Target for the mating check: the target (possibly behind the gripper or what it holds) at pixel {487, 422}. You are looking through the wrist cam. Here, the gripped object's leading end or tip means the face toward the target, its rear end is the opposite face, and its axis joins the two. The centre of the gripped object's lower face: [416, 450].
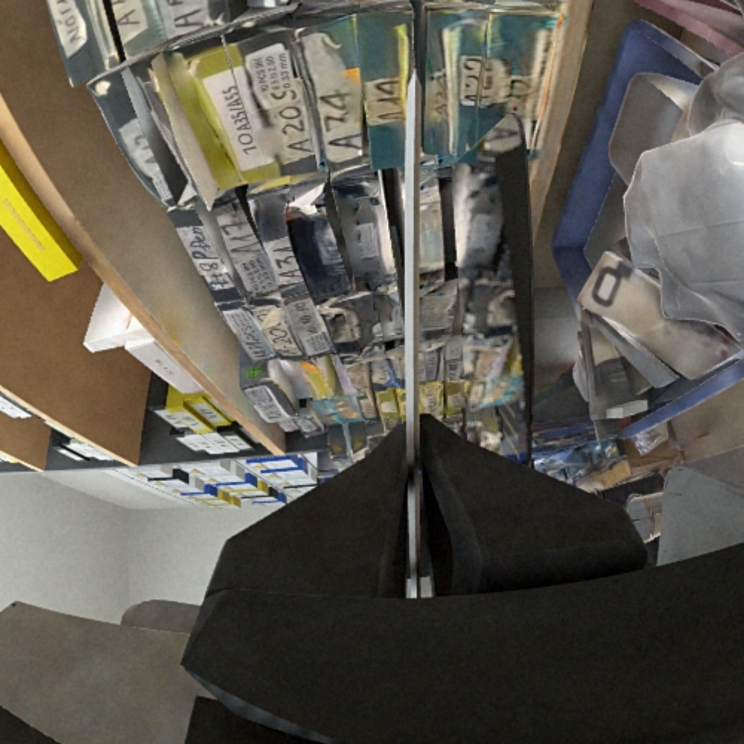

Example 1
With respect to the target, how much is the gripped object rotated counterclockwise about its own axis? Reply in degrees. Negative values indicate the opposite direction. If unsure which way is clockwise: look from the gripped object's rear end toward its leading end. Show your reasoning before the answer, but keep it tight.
Across its leading end, its midline runs from [417, 134] to [419, 622]
Matched to the target, that would run from [417, 135] to [419, 623]
So it's rolled about 0°
Answer: 0

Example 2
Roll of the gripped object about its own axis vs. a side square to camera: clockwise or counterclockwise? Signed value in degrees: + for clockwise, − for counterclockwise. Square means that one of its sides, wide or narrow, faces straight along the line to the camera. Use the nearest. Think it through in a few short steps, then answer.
Across its leading end, its midline runs from [417, 134] to [419, 622]
Square to the camera, that would run from [413, 196] to [424, 703]
So it's rolled about 31° clockwise
Answer: 31
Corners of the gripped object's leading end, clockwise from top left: [424, 75], [423, 705], [415, 557], [414, 161]
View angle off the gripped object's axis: 89°
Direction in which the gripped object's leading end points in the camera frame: [1.00, -0.01, 0.07]
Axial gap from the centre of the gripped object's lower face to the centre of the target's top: 25.7 mm
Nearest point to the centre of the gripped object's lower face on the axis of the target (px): [413, 432]
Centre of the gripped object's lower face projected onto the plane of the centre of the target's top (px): [494, 439]
